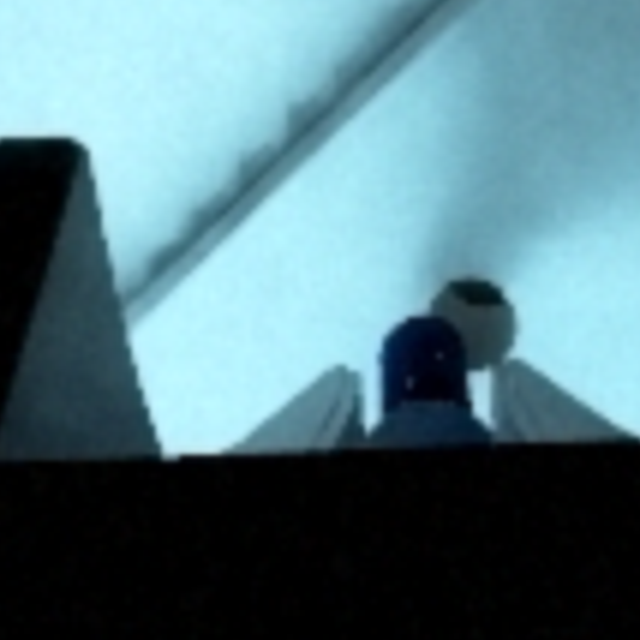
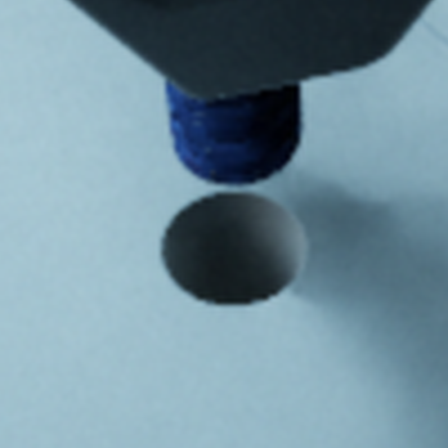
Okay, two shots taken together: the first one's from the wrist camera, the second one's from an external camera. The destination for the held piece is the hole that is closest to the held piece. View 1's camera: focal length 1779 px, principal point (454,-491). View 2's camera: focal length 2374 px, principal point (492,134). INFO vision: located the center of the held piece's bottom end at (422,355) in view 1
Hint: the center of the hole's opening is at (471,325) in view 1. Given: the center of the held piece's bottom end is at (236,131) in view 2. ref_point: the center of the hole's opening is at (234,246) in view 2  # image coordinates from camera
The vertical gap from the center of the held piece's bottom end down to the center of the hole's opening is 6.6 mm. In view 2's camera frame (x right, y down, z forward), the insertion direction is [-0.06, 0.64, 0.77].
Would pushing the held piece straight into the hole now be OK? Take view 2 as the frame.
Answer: No. Tilt the held piece's back end 7° away from the camera, pivoting on its leading end. Move the held piece 0.4 cm towards the camera. Then guide it straight in.
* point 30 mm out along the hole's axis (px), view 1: (440,492)
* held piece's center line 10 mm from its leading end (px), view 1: (424,409)
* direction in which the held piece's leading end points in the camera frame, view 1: [-0.04, -0.01, 1.00]
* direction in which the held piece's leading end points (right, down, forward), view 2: [-0.05, 0.53, 0.85]
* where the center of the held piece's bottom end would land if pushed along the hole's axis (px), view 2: (239,196)
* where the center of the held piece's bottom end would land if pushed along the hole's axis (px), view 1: (430,323)

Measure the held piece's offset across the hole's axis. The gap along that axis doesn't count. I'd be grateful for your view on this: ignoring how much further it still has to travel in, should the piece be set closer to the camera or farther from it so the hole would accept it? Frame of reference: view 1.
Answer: closer

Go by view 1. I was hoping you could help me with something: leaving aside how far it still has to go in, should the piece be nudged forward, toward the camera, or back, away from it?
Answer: forward
